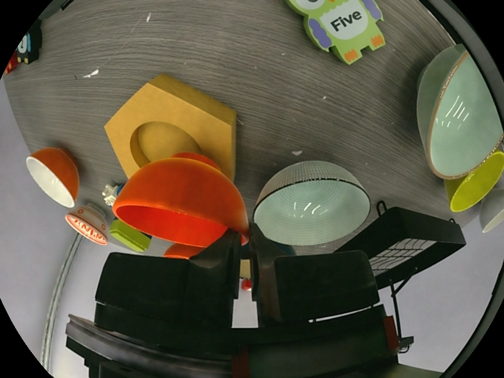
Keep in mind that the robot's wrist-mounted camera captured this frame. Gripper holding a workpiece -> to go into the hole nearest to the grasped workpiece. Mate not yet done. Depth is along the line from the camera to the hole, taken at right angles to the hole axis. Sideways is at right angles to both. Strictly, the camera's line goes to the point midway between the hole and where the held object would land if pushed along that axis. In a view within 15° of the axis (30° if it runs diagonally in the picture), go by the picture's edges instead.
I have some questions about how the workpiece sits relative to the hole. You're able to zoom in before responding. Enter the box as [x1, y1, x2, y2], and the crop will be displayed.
[70, 70, 290, 290]
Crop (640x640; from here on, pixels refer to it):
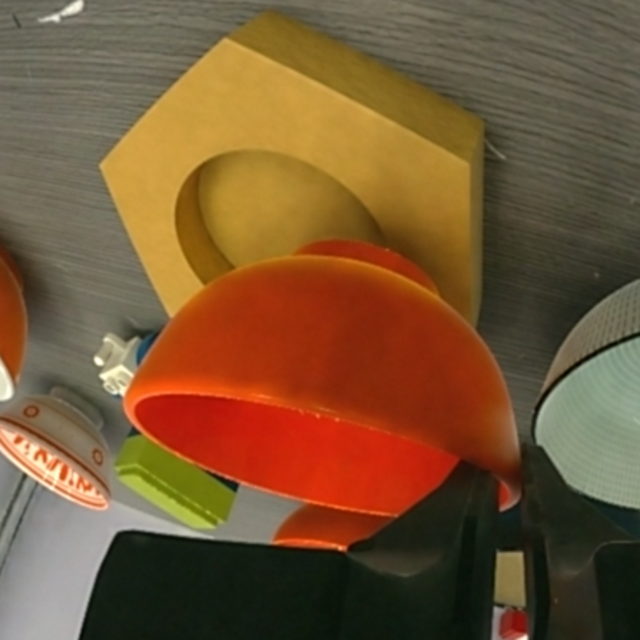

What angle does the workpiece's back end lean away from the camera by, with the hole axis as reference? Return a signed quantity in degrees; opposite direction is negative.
10

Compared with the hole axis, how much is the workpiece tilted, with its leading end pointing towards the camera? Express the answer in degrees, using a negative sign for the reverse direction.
10

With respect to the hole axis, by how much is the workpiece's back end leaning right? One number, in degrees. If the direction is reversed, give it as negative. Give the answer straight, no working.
7

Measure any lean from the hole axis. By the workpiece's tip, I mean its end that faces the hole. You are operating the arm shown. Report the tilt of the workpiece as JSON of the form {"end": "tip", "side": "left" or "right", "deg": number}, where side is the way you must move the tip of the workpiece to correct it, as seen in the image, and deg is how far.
{"end": "tip", "side": "right", "deg": 7}

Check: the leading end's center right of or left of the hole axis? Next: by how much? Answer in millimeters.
right, 29 mm

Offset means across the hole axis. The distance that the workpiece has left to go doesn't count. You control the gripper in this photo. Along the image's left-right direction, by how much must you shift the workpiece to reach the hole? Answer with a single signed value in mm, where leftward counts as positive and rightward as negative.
+29 mm

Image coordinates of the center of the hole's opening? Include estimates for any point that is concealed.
[277, 256]

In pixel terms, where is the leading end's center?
[360, 288]

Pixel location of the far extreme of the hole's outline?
[252, 322]

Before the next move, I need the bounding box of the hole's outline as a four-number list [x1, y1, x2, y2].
[174, 149, 393, 338]

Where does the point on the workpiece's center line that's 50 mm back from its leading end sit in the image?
[323, 440]

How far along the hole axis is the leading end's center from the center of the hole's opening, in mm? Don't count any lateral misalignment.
5 mm

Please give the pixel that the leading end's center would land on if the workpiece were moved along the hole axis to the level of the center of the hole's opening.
[365, 277]

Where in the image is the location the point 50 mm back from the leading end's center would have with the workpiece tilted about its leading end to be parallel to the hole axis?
[309, 421]
